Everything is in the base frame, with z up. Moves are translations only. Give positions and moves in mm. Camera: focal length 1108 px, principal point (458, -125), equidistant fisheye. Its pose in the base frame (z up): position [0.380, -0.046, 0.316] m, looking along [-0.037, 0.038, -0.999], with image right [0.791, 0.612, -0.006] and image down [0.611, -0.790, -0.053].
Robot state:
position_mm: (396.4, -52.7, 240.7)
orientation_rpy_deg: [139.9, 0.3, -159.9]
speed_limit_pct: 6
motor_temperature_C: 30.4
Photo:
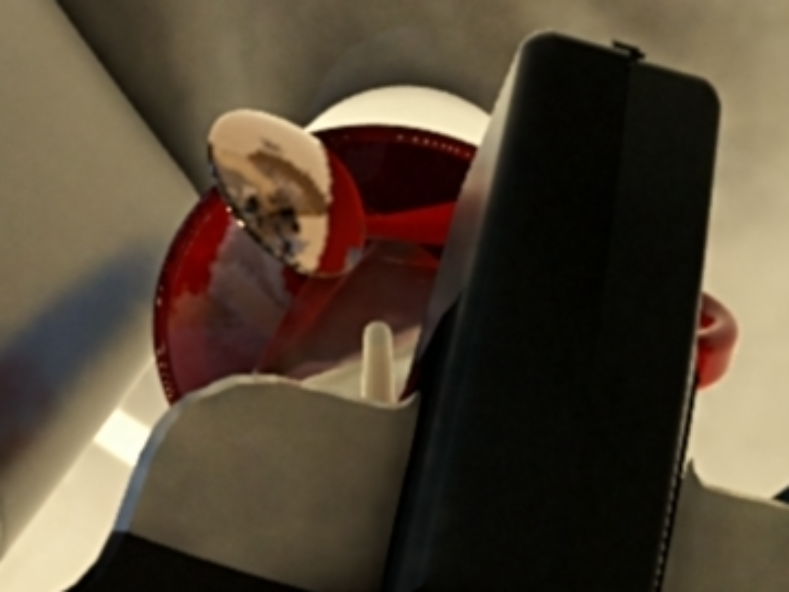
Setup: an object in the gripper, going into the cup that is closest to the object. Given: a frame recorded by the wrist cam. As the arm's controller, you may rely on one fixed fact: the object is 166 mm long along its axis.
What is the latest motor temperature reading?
30.4 C

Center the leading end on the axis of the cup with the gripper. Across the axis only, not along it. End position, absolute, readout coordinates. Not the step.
(400.1, -57.9, 240.7)
